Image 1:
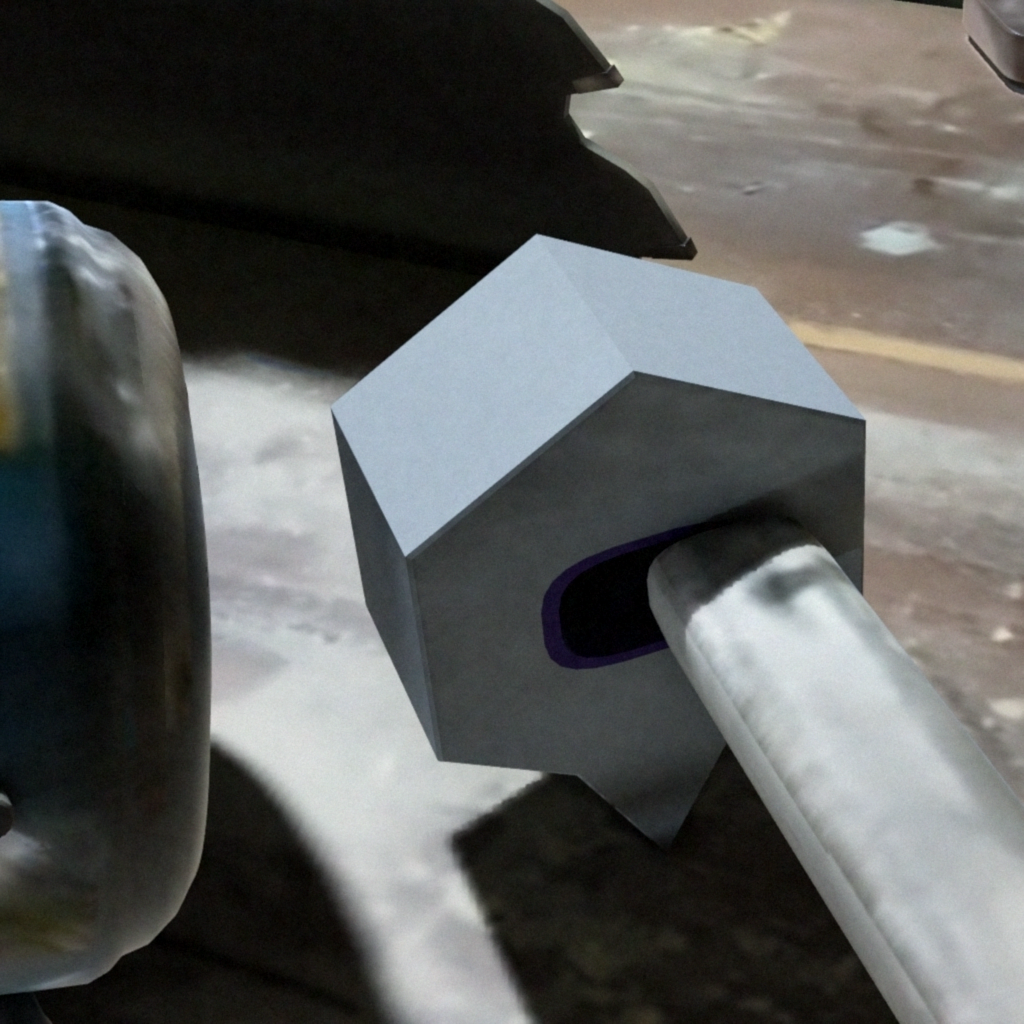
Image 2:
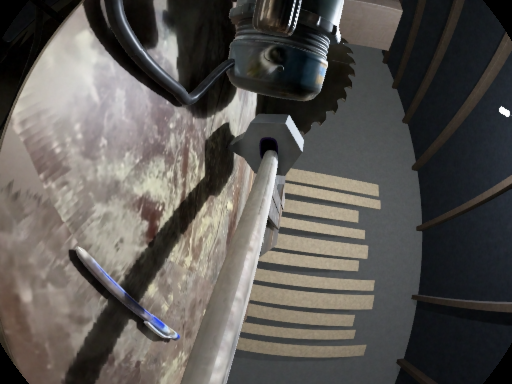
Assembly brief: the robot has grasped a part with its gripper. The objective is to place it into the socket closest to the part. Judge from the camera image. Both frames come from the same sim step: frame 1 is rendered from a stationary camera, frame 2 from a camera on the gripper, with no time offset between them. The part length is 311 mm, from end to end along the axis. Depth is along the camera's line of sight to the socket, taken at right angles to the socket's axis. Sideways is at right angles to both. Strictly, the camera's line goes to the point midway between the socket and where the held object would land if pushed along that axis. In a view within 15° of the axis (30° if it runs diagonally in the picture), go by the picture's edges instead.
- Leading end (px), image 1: (726, 567)
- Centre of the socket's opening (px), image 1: (649, 596)
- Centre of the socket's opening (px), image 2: (268, 150)
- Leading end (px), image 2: (271, 159)
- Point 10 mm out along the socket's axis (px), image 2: (266, 153)
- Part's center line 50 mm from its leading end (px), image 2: (265, 180)
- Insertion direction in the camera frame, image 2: [0.25, -0.58, 0.77]
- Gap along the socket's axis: 2.3 mm
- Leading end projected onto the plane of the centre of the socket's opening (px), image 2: (271, 158)
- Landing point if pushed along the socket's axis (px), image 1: (719, 558)

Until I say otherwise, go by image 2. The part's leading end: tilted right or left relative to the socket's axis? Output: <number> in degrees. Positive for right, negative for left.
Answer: -3

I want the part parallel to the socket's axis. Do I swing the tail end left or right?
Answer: Left

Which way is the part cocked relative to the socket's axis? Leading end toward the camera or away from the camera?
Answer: Away

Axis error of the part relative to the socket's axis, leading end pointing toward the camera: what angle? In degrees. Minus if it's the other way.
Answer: -3

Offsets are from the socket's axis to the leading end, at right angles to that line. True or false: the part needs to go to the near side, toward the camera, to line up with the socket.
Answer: True

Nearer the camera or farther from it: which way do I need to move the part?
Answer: Nearer the camera.
